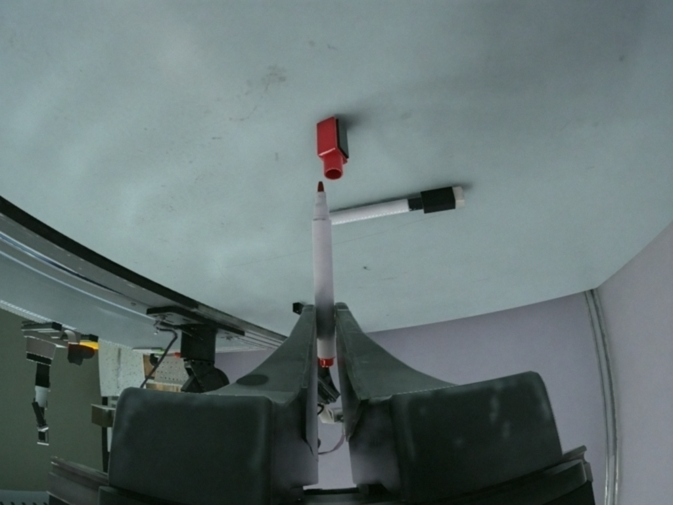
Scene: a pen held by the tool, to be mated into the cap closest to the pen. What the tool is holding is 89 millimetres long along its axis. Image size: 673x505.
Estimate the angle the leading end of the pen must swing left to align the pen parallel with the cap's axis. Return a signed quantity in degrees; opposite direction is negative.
+1

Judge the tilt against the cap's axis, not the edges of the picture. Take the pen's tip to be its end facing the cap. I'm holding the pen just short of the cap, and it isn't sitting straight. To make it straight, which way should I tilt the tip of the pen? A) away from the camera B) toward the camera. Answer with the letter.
A

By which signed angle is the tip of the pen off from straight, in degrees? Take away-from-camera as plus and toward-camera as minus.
-30°
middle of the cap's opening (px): x=333, y=174
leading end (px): x=320, y=181
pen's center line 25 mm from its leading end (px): x=322, y=234
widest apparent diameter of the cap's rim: 16 px
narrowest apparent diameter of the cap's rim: 10 px
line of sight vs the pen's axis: 81°
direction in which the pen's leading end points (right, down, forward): [-0.03, -1.00, -0.08]
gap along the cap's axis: 3.6 mm
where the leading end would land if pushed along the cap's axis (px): x=320, y=175
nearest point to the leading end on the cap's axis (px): x=333, y=180
